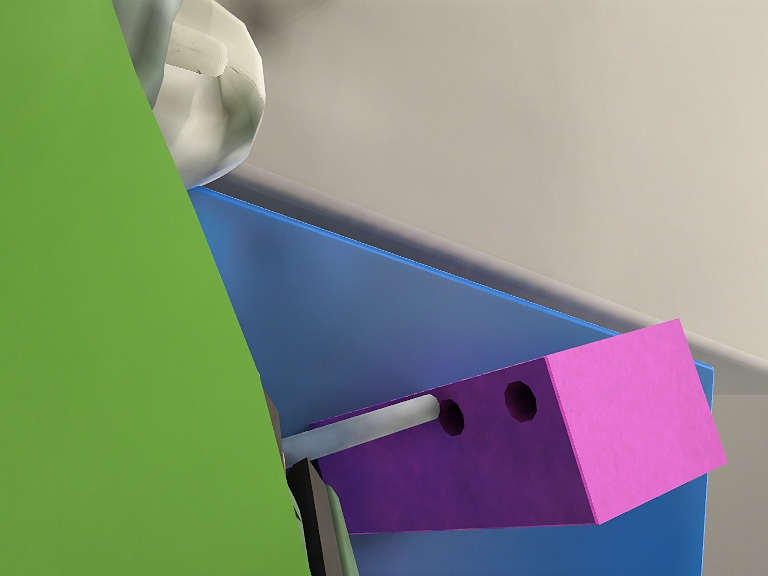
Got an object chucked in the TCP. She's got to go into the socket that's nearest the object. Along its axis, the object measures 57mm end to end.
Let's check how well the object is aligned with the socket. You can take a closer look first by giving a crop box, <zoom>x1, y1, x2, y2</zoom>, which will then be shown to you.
<zoom>310, 330, 490, 510</zoom>
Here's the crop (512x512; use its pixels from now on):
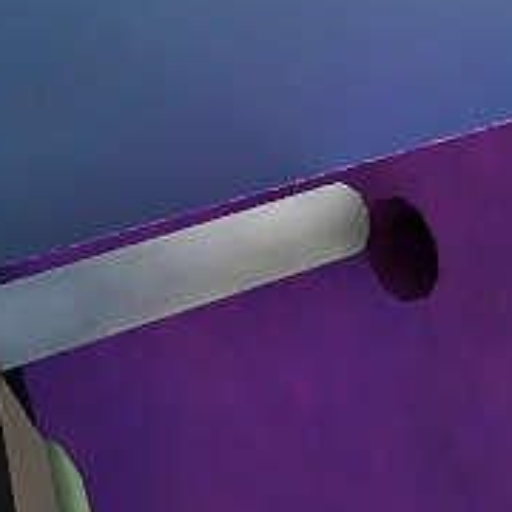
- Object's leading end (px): x=351, y=216
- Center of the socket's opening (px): x=400, y=249
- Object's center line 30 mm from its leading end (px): x=27, y=317
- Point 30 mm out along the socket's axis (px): x=80, y=350
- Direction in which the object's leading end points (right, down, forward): [0.82, -0.16, 0.56]
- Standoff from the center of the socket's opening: 1.2 mm
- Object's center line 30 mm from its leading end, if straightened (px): x=31, y=312
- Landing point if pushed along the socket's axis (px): x=363, y=212
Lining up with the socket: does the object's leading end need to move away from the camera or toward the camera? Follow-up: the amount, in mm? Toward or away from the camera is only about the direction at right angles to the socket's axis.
Toward, 3.2 mm
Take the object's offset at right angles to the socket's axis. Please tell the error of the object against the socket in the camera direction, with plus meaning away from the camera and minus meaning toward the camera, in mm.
+3.2 mm
